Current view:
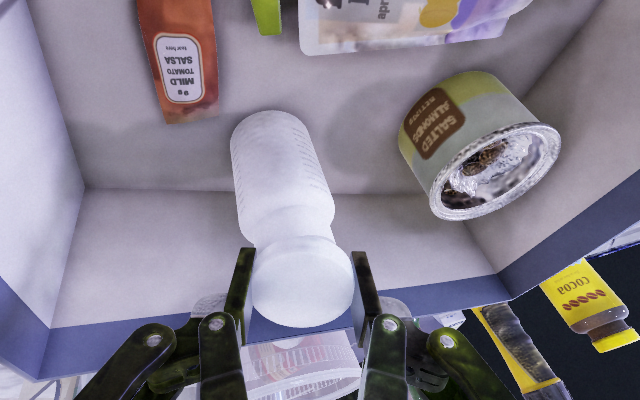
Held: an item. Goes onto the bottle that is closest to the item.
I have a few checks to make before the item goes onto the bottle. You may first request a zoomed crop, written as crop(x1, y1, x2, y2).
crop(180, 160, 370, 350)
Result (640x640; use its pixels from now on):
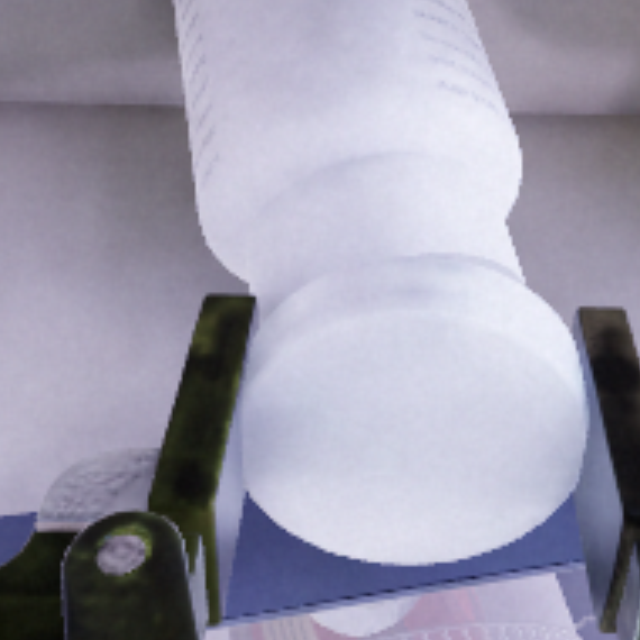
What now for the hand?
Tilt the item's rear end 10° right and 20° away from the camera, pivoting on its leading end. Shift the item 4.6 mm away from the camera. Then guide it straight on.
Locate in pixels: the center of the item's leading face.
(413, 388)
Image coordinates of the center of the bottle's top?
(397, 333)
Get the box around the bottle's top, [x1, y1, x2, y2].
[260, 253, 529, 400]
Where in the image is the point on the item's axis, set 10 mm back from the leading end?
(413, 443)
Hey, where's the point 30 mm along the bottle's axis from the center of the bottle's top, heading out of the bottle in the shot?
(445, 530)
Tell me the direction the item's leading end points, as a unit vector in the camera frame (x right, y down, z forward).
[-0.04, -0.52, 0.85]
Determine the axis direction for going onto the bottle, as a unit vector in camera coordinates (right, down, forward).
[-0.25, -0.75, 0.61]
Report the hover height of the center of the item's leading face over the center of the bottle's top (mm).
11.5 mm
